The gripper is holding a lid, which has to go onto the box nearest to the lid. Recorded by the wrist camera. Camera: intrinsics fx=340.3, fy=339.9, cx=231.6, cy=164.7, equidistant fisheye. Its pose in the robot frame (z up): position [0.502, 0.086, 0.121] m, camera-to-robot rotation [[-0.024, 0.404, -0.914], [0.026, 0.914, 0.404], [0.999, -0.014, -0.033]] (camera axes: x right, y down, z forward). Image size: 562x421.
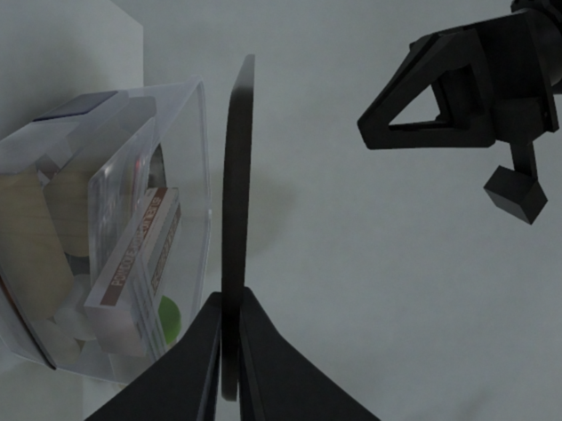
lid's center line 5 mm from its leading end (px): (247, 191)
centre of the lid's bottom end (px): (237, 190)

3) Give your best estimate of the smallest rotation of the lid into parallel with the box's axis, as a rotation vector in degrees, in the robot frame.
[3, -3, 0]

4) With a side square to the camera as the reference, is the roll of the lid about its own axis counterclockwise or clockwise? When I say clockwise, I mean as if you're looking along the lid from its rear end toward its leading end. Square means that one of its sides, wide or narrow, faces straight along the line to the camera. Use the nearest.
counterclockwise

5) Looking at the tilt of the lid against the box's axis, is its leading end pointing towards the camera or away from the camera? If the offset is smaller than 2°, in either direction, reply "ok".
ok

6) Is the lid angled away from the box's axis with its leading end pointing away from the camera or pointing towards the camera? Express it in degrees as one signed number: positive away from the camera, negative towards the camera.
1

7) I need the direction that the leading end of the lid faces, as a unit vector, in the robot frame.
[-0.04, -0.05, -1.00]

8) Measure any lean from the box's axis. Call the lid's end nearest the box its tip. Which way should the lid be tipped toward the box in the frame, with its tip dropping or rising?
dropping

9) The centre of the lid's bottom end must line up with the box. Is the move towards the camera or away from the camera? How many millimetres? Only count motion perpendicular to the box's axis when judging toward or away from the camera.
Hard to tell from this view: somewhere between 1.0 mm towards and 15.0 mm away. I'd look again from closer, or from another side.
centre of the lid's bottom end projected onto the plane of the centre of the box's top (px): (192, 191)

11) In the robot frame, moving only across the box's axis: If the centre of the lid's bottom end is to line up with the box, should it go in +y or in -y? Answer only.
+y

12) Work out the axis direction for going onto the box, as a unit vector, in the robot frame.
[0.00, 0.00, -1.00]
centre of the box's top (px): (194, 210)

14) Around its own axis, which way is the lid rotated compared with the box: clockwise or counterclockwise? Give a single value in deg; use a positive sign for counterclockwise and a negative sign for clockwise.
-1
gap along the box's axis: 23.7 mm
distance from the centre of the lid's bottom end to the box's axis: 12.4 mm
